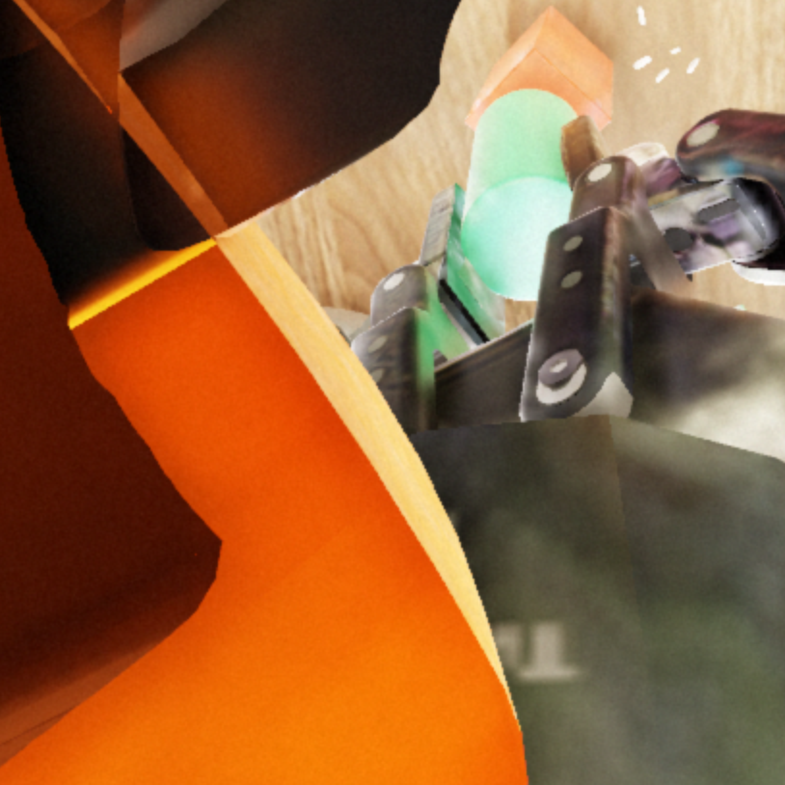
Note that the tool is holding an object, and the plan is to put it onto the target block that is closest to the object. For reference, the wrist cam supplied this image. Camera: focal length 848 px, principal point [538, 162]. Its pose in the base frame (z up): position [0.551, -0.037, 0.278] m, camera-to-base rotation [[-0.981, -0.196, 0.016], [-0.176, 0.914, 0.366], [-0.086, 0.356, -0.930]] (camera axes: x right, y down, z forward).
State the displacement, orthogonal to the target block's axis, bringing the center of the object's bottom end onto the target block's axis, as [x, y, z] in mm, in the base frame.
[-1.2, -4.1, 0.0]

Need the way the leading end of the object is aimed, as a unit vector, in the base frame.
[0.12, 0.00, -0.99]

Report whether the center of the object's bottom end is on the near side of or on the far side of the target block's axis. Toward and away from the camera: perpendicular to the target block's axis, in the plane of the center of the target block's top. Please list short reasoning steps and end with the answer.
Leading end at [528, 139], target block at [537, 121]
Gap along the axis ≈ 3.9 mm
Pushed straight on, it lands at [530, 134]
Its miss has a component of 14.7 px to the far side
Scale that way ≈ 3.5 px/mm
Offset = 14.7 / 3.5 = 4.2 mm
So: far side

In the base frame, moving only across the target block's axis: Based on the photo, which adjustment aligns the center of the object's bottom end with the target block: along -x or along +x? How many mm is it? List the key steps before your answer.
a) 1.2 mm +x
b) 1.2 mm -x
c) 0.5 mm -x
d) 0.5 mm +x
Move right ≈ 0.8 mm, along [-1.00, 0.09, 0.00]
Move to the far side ≈ -4.2 mm, along [0.09, 1.00, 0.00]
x: 0.8 × -1.0 + -4.2 × 0.09 = -1.2 mm
So: b

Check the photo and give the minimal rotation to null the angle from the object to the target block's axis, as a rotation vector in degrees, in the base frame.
[0, 7, 0]
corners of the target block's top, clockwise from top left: [533, 46], [613, 120], [540, 191], [462, 122]
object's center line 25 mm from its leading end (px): [531, 176]
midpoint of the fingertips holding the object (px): [528, 187]
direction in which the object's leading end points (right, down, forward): [-0.03, -0.38, 0.92]
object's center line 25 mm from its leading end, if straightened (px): [518, 173]
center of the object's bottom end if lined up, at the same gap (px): [535, 125]
